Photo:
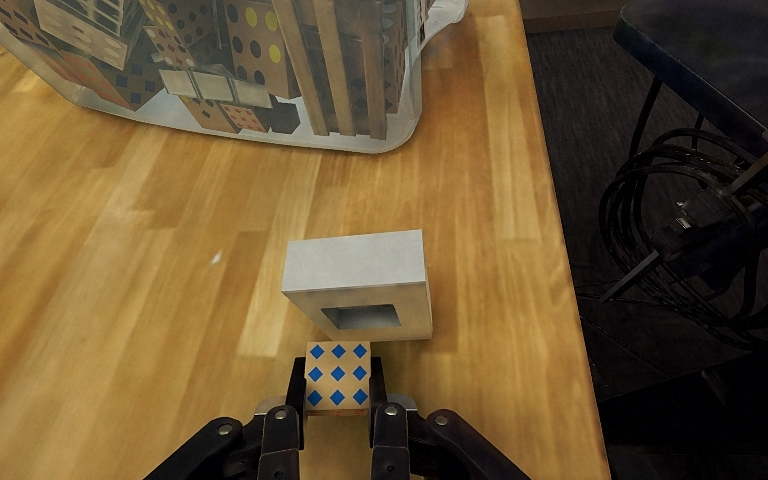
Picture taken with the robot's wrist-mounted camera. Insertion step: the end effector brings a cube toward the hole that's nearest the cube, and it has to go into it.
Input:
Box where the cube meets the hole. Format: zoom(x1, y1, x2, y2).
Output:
zoom(230, 240, 470, 480)
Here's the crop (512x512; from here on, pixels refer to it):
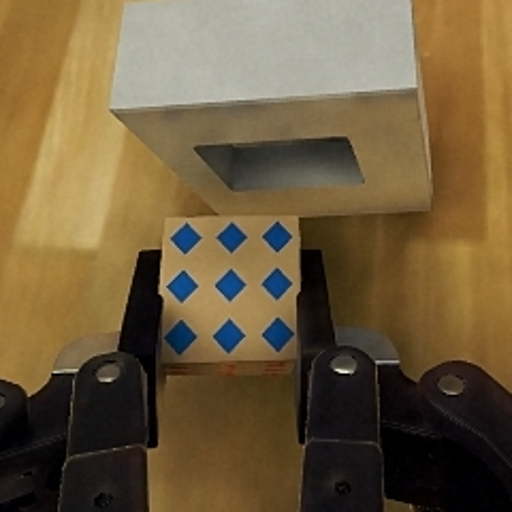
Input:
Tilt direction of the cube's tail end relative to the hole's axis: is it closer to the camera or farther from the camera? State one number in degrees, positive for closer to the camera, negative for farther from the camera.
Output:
0
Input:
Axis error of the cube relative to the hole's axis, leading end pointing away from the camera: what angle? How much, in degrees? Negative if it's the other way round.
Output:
0
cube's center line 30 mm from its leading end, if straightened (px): (226, 367)
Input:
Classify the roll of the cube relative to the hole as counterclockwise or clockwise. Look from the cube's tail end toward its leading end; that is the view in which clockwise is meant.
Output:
clockwise
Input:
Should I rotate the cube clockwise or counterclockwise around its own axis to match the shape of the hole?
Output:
counterclockwise
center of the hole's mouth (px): (284, 166)
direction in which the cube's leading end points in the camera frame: [-0.01, -0.86, 0.50]
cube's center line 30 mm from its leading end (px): (226, 367)
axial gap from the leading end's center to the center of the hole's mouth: 10 mm
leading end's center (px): (234, 228)
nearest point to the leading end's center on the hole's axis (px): (283, 211)
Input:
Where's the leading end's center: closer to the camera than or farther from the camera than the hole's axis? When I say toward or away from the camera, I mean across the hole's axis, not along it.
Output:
farther
